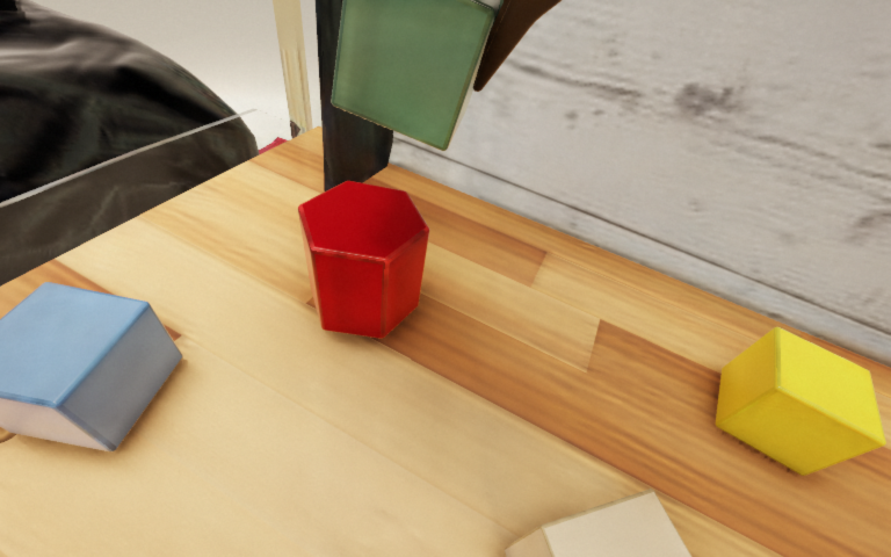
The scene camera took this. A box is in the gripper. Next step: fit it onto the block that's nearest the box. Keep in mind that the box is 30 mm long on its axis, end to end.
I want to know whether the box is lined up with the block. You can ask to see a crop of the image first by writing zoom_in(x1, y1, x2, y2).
zoom_in(110, 0, 590, 480)
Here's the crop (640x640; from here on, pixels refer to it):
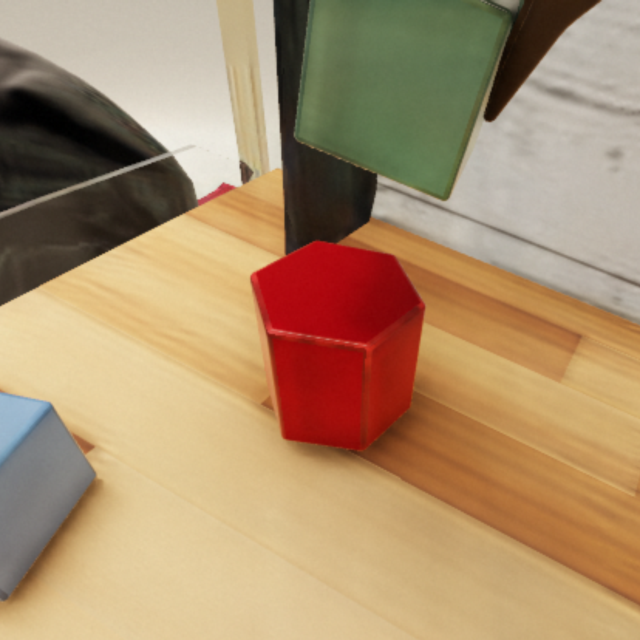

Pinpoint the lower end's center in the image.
[392, 148]

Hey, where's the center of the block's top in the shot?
[338, 287]

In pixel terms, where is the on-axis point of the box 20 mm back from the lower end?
[420, 35]

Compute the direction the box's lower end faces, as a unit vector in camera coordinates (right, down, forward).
[-0.31, 0.68, 0.66]

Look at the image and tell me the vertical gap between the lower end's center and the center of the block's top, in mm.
33.7 mm

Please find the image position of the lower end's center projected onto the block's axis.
[336, 147]

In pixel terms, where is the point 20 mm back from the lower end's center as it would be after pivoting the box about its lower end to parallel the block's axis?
[400, 30]

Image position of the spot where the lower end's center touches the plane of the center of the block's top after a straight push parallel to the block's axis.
[382, 285]

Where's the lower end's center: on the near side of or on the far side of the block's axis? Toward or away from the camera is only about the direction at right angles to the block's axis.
far side

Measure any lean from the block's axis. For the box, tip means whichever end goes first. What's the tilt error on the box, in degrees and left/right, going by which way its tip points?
10° left

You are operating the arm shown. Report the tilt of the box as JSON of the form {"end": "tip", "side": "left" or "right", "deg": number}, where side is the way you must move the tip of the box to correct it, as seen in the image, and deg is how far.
{"end": "tip", "side": "right", "deg": 10}

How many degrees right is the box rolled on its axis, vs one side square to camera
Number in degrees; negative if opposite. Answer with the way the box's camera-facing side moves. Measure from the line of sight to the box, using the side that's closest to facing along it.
-11

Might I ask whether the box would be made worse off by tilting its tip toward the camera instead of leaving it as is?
Yes

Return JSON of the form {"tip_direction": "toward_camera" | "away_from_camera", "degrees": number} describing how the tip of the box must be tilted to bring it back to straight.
{"tip_direction": "away_from_camera", "degrees": 2}
